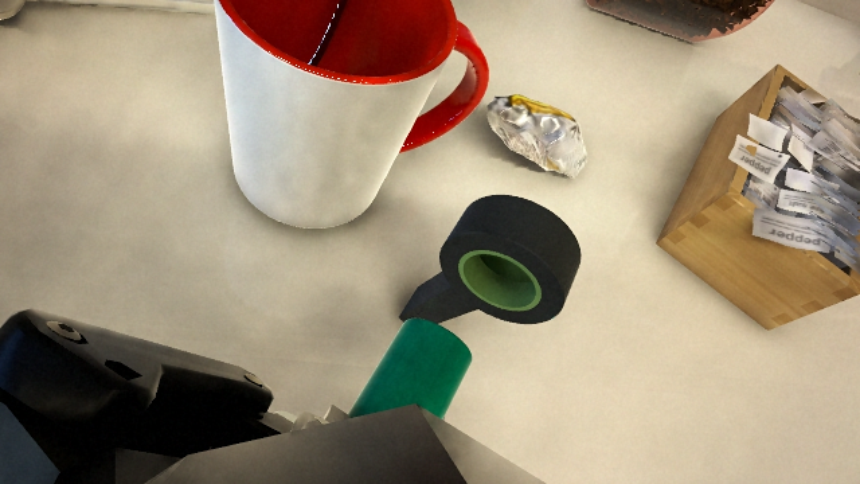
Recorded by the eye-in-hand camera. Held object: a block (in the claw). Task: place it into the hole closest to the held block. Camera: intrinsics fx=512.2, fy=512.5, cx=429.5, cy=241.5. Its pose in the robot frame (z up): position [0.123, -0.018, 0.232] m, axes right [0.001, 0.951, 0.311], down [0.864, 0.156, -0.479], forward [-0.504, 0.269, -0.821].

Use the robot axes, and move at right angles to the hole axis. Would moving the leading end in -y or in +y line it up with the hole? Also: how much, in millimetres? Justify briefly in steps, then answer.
Move right ≈ 9.3 mm, along [0.47, 0.87, 0.15]
Move away from the camera ≈ -11.4 mm, along [0.07, 0.13, -0.99]
y: 9.3 × 0.87 + -11.4 × 0.13 = 6.6 mm
Answer: 6.6 mm +y
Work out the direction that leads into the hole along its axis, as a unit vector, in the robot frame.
[-0.88, 0.48, 0.00]
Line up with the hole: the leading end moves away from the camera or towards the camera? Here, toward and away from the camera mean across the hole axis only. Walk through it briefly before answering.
Leading end at (437, 341), hole at (498, 281)
Gap along the axis ≈ 27.9 mm
Pushed straight in, it lands at (469, 284)
Its miss has a component of 16.6 px away from the camera
Scale that way ≈ 1.45 px/mm
Offset = 16.6 / 1.45 = 11.4 mm
Answer: Towards
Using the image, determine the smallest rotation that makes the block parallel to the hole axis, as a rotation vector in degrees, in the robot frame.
[-2, -3, 0]
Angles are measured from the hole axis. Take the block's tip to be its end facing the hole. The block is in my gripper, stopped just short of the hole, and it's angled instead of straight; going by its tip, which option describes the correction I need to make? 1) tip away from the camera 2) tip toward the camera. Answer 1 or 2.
1
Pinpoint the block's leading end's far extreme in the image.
(431, 354)
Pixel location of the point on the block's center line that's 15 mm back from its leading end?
(418, 376)
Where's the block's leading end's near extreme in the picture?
(444, 326)
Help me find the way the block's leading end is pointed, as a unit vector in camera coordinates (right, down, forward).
[0.47, -0.72, 0.52]
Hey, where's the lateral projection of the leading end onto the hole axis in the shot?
(468, 341)
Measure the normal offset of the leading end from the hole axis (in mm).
14.7
